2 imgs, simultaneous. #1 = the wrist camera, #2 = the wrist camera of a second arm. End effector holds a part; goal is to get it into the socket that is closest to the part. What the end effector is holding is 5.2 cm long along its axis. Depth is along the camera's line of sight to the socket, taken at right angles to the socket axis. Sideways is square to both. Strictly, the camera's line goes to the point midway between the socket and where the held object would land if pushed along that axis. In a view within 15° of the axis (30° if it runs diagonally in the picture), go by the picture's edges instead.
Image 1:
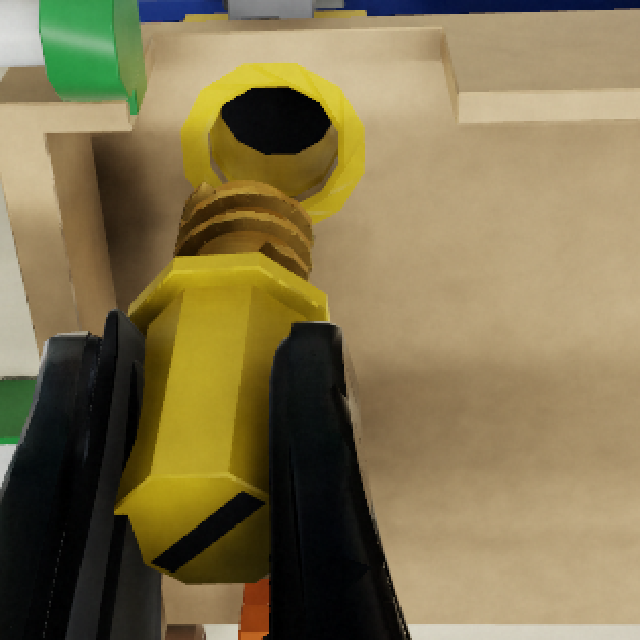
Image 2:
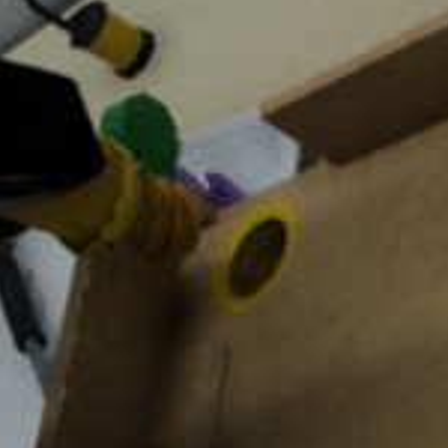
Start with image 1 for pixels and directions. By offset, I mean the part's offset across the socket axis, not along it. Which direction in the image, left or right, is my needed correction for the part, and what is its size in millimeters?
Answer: Right, 2 mm
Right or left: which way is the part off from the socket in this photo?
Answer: It's off to the left.
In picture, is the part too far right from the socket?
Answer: No
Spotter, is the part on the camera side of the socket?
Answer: No
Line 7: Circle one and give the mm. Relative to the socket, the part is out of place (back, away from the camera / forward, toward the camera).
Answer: Back, away from the camera, 2 mm
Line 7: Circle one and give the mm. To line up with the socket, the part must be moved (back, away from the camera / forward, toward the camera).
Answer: Forward, toward the camera, 2 mm
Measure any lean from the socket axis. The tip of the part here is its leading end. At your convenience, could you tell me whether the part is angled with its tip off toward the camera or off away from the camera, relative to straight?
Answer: Toward
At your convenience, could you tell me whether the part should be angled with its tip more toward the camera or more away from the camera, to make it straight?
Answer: Away
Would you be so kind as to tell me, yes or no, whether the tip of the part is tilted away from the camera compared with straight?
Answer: No
